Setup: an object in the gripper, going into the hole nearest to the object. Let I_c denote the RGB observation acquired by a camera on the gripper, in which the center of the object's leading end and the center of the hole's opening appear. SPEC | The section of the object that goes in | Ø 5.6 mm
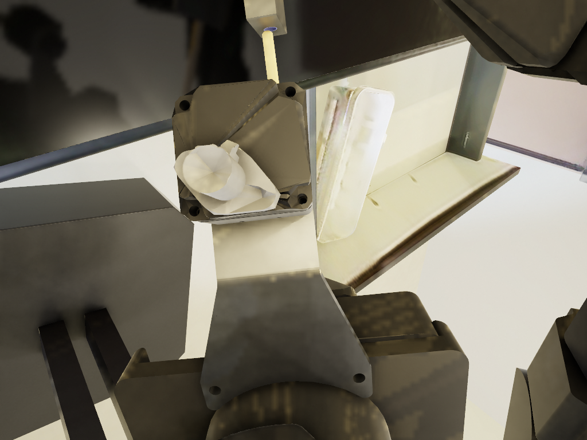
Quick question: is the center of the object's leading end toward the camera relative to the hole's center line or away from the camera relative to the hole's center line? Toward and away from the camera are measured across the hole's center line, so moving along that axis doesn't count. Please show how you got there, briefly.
Leading end at (267, 31), hole at (270, 29)
Gap along the axis ≈ 1.9 mm
Pushed straight in, it lands at (266, 27)
Its miss has a component of 2.1 px toward the camera
Scale that way ≈ 0.63 px/mm
Offset = 2.1 / 0.63 = 3.3 mm
=> toward

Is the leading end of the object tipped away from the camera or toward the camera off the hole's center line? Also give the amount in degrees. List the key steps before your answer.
If it were straight, the object would be seen about 74° from end-on
It's seen about 74° from end-on
Its rear end leans 74 - 74 = 0°
=> 0°

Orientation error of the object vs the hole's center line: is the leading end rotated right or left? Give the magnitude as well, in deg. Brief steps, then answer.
Leading end at (267, 31)
10 mm back along its center line: (269, 52)
If it were straight, that would be at (269, 52)
The difference has a component of 0.1 px right
At about 1.95 px/mm, that's 0.1 / 1.95 = 0.1 mm
Its rear end leans asin(0.1 / 10) = 1° that way, so its leading end points left
=> left, 1°

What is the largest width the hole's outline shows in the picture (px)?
12 px

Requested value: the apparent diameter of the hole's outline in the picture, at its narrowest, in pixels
4 px

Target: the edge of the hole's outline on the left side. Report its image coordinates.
(264, 30)

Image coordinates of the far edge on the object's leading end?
(267, 33)

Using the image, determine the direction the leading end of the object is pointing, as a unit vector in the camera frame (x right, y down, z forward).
[-0.12, -0.97, -0.20]

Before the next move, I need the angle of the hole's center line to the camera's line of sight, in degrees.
74°
